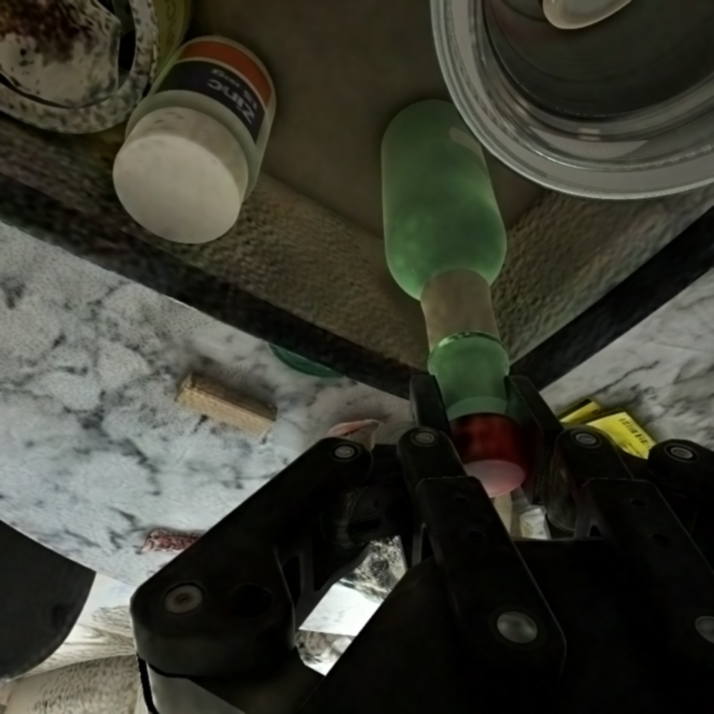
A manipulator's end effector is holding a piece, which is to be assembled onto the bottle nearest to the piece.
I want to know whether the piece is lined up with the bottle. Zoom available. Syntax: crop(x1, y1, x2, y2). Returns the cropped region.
crop(350, 280, 550, 480)
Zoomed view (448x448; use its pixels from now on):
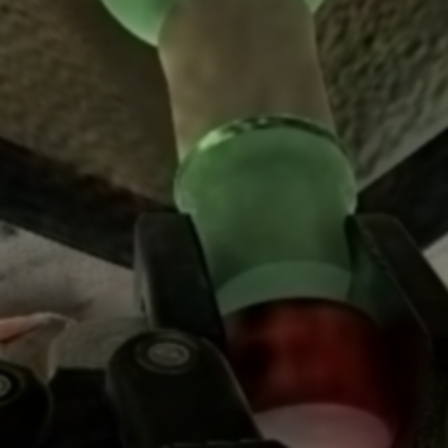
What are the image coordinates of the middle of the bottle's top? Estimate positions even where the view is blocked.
(286, 310)
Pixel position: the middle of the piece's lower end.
(282, 350)
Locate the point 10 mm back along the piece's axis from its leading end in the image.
(295, 422)
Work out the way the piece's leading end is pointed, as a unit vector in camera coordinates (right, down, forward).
[-0.01, -0.76, 0.65]
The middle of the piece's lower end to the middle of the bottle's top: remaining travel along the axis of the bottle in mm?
12.4 mm
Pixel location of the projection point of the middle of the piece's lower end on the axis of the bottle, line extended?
(300, 388)
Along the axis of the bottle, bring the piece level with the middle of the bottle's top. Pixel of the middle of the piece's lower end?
(268, 272)
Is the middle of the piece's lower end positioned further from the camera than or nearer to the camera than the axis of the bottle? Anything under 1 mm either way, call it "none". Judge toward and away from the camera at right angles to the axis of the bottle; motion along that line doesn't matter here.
Nearer
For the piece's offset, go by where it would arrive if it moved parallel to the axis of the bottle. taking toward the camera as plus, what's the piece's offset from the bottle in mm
+8.8 mm
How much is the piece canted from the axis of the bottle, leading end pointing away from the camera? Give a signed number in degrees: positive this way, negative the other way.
-3
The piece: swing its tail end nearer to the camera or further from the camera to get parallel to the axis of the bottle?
Nearer
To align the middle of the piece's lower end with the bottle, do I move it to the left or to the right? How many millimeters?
Right, 1.4 mm
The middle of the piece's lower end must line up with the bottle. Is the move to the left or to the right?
Right
